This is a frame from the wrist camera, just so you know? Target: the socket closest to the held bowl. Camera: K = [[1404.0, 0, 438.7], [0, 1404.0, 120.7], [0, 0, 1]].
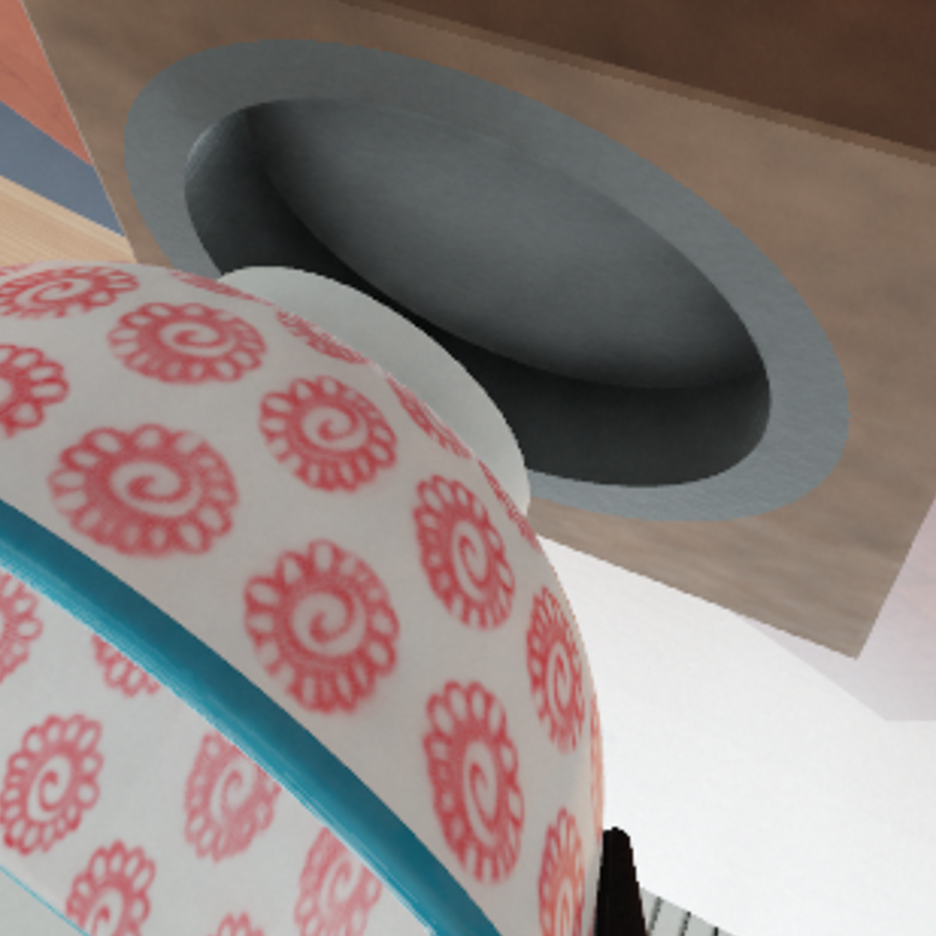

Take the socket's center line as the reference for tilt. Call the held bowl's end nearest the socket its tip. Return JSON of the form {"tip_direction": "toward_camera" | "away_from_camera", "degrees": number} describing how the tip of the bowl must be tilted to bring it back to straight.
{"tip_direction": "toward_camera", "degrees": 7}
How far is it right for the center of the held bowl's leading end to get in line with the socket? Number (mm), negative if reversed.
+6
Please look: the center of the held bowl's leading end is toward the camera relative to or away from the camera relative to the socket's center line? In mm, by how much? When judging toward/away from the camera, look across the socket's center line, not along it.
away, 4 mm
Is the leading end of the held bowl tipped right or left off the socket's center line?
right
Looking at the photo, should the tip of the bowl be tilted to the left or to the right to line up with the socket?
To the left.
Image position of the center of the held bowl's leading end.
(362, 407)
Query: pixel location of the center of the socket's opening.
(461, 314)
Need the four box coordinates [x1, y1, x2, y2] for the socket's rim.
[184, 99, 769, 486]
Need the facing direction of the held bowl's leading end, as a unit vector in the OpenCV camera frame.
[0.50, -0.59, 0.63]
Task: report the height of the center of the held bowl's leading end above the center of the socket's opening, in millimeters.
16 mm
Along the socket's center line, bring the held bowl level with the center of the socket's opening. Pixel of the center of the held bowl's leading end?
(414, 306)
